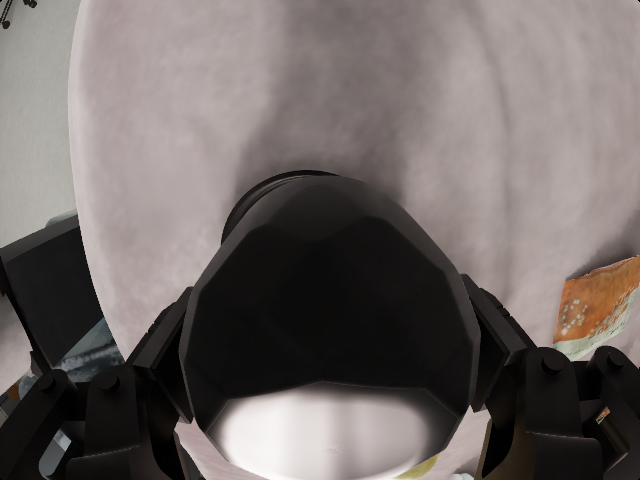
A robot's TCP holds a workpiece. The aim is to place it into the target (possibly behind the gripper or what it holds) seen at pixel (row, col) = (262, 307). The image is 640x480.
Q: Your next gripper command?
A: Tilt the workpiece's back end 2° closer to the camera, pivoting on its leading end. Move the workpiece 8.2 mm left and 4.1 mm farther from the camera. Then guide it straight in.
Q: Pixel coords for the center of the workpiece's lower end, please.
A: [327, 277]
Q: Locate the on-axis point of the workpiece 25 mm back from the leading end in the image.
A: [328, 318]
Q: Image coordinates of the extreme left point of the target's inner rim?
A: [224, 257]
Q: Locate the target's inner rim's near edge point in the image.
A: [311, 175]
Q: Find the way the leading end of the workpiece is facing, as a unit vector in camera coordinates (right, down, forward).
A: [0.00, -0.37, 0.93]
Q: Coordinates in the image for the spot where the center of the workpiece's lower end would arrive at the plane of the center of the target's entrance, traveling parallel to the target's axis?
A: [326, 255]
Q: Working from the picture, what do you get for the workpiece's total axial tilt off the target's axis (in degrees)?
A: 3
